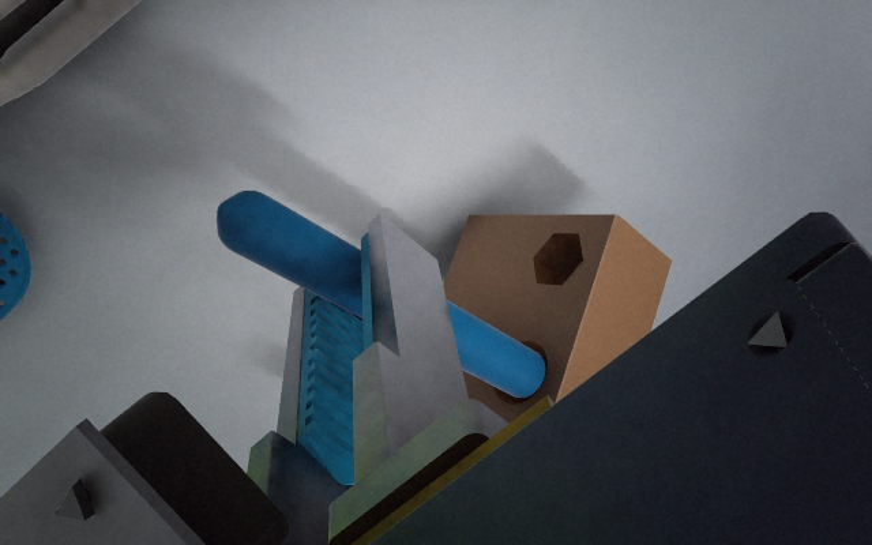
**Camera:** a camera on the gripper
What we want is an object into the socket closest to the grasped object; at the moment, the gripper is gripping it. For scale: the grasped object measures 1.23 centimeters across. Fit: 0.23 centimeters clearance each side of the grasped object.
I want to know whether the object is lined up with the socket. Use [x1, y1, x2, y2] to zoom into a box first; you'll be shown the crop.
[450, 290, 610, 450]
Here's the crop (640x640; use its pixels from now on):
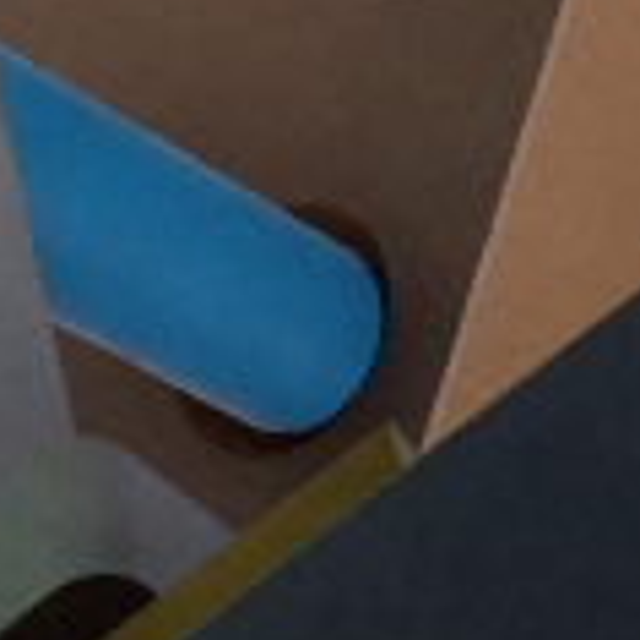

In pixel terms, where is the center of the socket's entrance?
[279, 329]

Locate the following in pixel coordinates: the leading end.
[302, 338]

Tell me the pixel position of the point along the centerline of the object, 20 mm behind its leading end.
[102, 228]

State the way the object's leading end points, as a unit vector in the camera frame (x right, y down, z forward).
[0.64, 0.39, 0.66]

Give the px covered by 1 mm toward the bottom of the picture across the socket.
16.1

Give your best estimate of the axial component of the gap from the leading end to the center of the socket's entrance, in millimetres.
1 mm

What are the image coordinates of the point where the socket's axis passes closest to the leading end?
[269, 323]

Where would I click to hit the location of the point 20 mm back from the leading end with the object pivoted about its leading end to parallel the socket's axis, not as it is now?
[99, 217]

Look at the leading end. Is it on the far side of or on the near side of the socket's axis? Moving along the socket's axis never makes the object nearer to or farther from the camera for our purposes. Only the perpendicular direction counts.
near side

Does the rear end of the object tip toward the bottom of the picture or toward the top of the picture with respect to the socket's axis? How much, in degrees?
down, 1 deg

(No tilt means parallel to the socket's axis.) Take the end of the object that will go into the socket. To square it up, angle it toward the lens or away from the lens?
Toward the lens

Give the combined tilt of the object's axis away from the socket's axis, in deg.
2 deg
